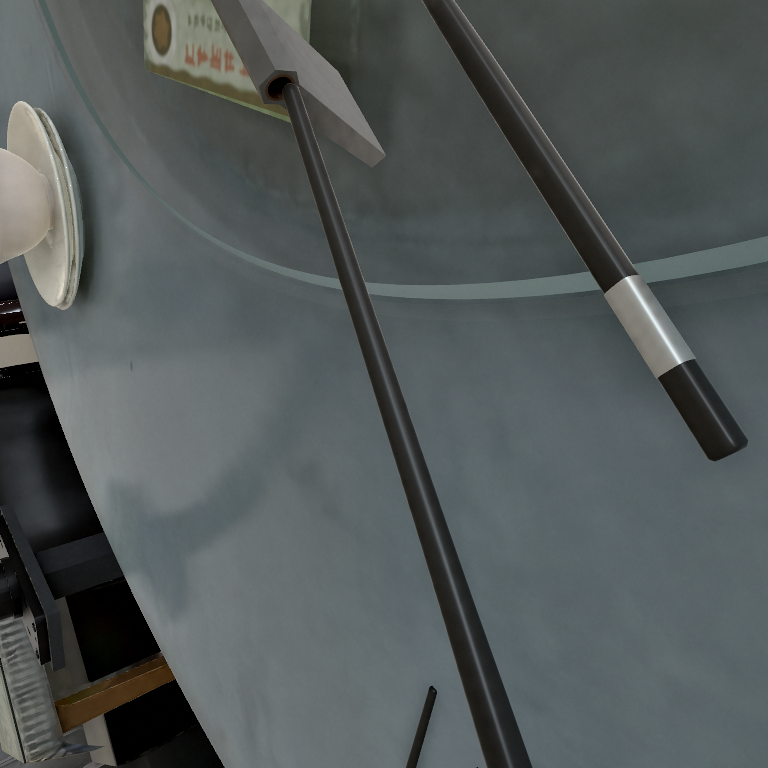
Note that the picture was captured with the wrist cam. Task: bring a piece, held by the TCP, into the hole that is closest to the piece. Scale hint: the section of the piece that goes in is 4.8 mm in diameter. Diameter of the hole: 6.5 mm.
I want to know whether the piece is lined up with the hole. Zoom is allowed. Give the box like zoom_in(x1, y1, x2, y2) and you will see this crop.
zoom_in(240, 50, 400, 210)
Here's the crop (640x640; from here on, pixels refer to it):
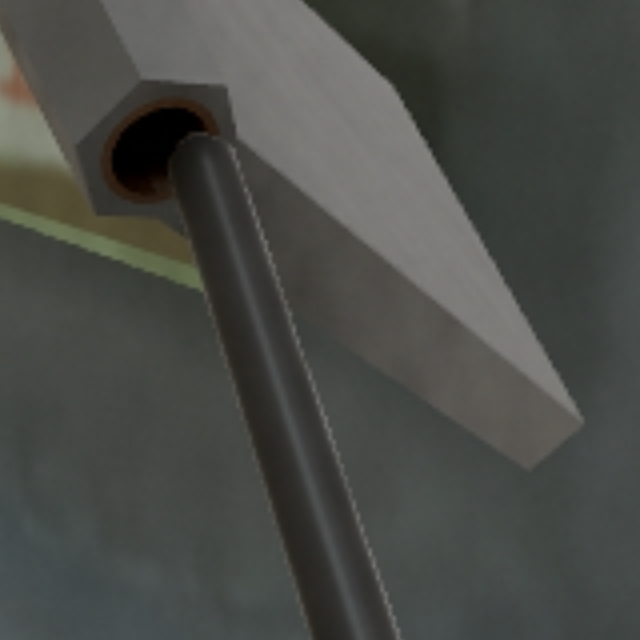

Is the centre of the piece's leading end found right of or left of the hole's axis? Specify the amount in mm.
Right, 2.0 mm

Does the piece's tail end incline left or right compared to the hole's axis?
Left

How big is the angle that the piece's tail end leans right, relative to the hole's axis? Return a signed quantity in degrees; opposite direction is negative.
-8.1

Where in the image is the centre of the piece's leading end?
(197, 151)

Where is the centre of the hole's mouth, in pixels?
(160, 151)

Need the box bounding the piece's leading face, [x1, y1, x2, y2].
[163, 123, 231, 179]

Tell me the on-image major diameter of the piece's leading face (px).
69 px

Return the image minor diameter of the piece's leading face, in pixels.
53 px

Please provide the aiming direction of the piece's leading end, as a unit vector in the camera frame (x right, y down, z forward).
[-0.29, -0.91, 0.30]

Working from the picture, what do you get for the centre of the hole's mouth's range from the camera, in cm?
17.6 cm

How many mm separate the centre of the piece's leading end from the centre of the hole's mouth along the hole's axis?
1.1 mm

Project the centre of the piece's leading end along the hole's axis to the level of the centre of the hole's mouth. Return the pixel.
(190, 139)

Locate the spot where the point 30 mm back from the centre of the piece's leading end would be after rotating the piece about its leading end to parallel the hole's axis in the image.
(392, 517)
